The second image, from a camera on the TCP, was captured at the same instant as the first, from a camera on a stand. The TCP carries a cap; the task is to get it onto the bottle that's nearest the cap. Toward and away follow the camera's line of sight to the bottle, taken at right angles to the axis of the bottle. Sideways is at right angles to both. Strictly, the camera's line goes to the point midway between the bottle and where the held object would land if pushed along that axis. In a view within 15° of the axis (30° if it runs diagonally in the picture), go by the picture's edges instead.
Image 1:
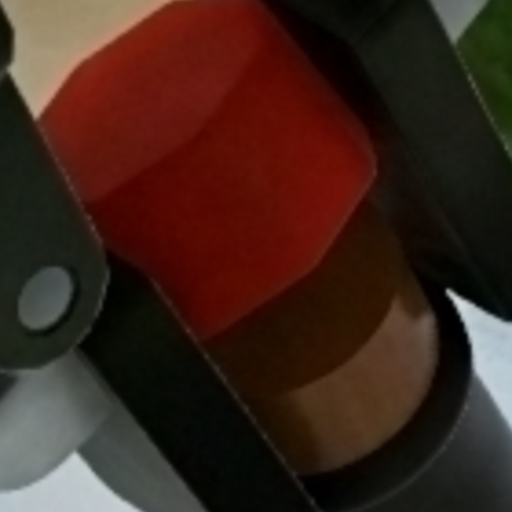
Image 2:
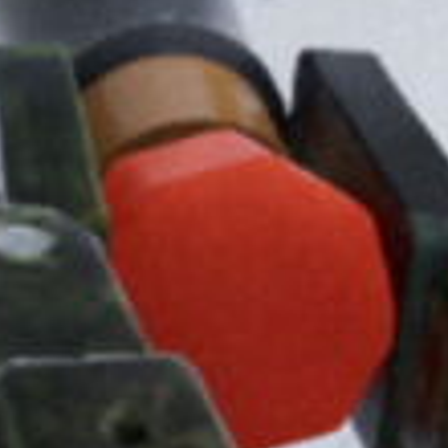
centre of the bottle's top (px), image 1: (273, 287)
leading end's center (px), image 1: (243, 228)
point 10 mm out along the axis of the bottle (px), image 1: (231, 212)
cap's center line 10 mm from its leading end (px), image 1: (164, 136)
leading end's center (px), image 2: (207, 277)
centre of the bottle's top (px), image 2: (188, 221)
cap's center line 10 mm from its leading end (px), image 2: (234, 298)
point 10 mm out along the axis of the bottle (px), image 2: (212, 284)
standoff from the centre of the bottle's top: 8.2 mm
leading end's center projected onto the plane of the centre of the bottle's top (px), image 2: (188, 226)
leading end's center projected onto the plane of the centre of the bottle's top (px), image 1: (277, 289)
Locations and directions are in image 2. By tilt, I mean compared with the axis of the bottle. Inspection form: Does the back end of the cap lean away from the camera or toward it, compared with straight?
The back end leans 23° toward the camera.
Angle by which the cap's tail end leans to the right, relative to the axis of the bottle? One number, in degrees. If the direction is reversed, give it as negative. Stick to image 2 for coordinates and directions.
8
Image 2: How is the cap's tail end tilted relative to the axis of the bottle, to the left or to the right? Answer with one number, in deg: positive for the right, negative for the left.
8
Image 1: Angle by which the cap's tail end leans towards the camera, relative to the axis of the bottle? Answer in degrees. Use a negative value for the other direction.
-22
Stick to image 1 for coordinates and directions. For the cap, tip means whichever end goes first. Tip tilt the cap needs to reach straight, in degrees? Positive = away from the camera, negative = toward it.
+22°
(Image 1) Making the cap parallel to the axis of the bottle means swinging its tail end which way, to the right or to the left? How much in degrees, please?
right, 10 degrees
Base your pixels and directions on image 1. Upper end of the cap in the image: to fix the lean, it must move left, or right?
right
